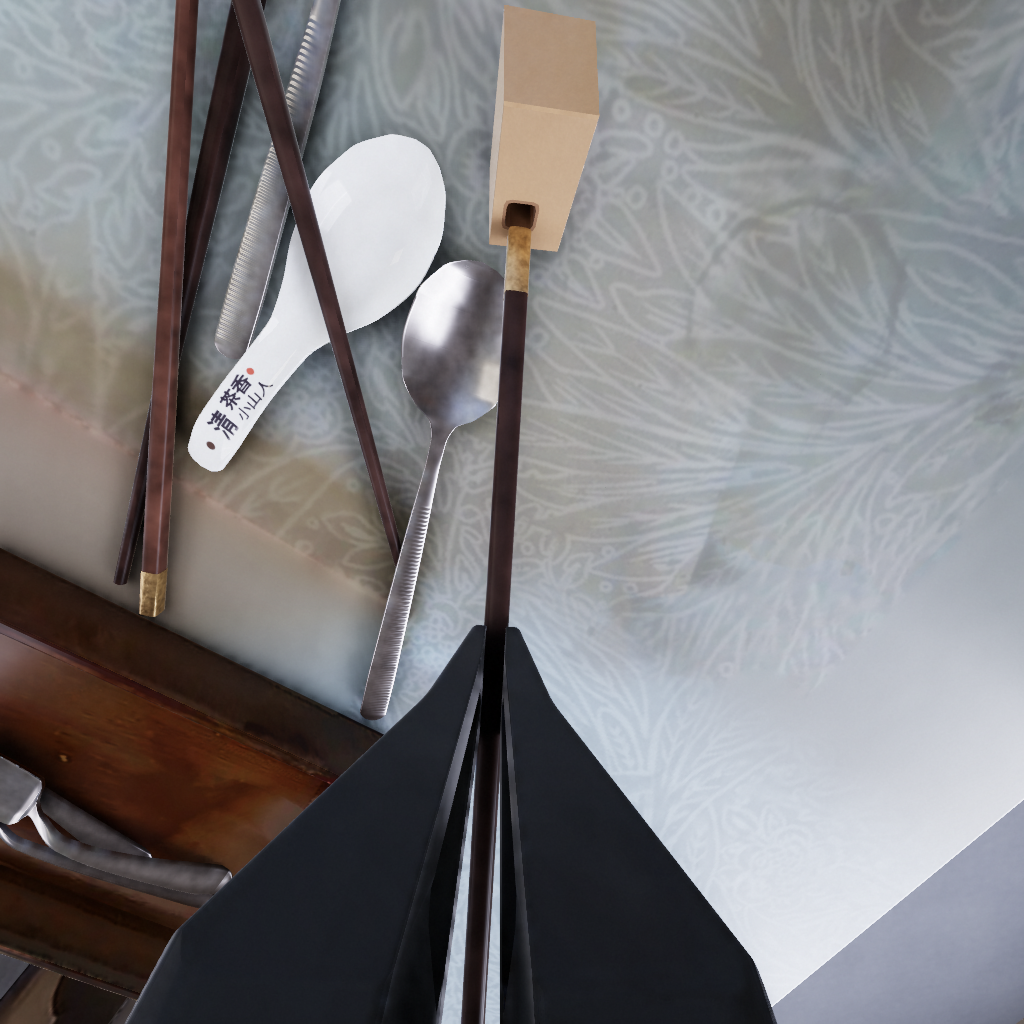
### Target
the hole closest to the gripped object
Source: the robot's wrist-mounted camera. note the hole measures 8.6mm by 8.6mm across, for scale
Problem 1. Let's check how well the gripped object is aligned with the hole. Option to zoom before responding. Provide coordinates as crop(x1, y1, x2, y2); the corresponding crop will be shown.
crop(450, 180, 610, 340)
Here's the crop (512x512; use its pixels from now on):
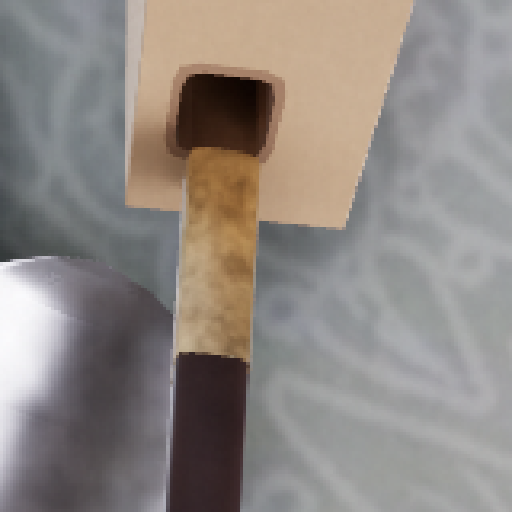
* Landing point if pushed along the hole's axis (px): (221, 155)
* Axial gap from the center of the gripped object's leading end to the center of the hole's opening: 1.8 mm
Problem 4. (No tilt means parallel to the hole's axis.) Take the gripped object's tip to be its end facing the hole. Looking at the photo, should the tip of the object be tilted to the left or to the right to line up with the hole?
To the left.
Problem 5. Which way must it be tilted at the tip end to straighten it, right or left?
left
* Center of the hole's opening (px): (224, 117)
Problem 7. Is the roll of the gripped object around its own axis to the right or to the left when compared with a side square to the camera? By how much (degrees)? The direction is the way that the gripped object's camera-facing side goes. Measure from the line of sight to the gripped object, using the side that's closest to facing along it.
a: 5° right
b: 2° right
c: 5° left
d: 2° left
a
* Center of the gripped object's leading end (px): (221, 171)
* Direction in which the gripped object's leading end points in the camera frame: [0.05, -0.98, 0.18]
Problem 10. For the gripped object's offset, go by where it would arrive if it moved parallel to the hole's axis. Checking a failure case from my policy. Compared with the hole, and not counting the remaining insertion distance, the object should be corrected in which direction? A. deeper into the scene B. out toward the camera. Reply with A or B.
B
